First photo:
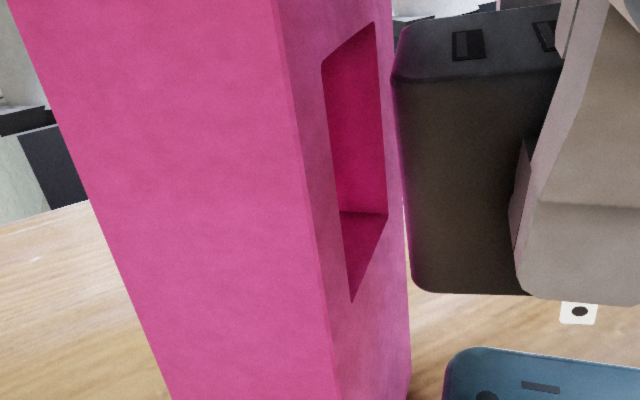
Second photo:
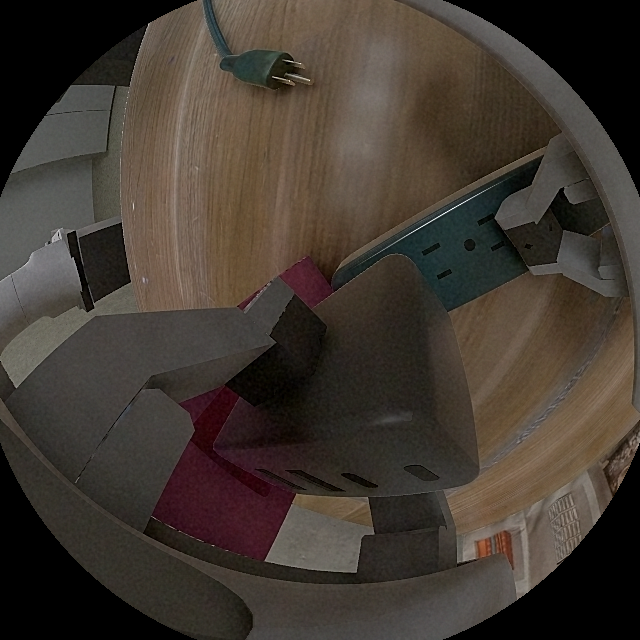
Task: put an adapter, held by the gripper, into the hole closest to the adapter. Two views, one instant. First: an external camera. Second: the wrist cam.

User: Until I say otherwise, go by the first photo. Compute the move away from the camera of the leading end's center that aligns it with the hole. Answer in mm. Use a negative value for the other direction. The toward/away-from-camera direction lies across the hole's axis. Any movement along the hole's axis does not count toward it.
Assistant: 0
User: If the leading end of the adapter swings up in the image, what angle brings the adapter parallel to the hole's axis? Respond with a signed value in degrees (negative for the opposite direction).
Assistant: 4.3
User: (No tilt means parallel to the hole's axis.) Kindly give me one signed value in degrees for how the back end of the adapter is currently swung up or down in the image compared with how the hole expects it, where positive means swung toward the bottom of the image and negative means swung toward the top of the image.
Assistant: -4.3°
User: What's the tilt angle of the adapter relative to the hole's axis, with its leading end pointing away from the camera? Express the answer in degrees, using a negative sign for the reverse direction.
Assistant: -5.0
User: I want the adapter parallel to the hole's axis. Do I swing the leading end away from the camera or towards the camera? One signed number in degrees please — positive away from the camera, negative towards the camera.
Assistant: 5.0
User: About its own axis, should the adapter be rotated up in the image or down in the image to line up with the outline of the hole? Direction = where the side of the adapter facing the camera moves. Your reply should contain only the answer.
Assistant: Up
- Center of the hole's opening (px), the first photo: [363, 159]
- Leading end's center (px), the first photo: [405, 159]
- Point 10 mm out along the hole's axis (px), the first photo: [414, 160]
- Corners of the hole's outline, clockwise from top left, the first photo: [319, 61], [374, 18], [388, 216], [351, 305]
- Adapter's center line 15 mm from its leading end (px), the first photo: [488, 155]
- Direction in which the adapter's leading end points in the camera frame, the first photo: [-0.96, 0.03, 0.28]
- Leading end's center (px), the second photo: [278, 413]
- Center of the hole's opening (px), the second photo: [263, 415]
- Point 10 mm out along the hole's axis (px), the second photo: [282, 412]
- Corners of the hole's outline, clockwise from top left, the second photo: [264, 340], [314, 399], [265, 499], [184, 435]
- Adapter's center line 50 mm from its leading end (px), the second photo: [435, 353]
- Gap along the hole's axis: 8 mm
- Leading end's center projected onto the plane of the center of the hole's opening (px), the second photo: [262, 416]
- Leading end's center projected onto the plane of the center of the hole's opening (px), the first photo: [363, 158]
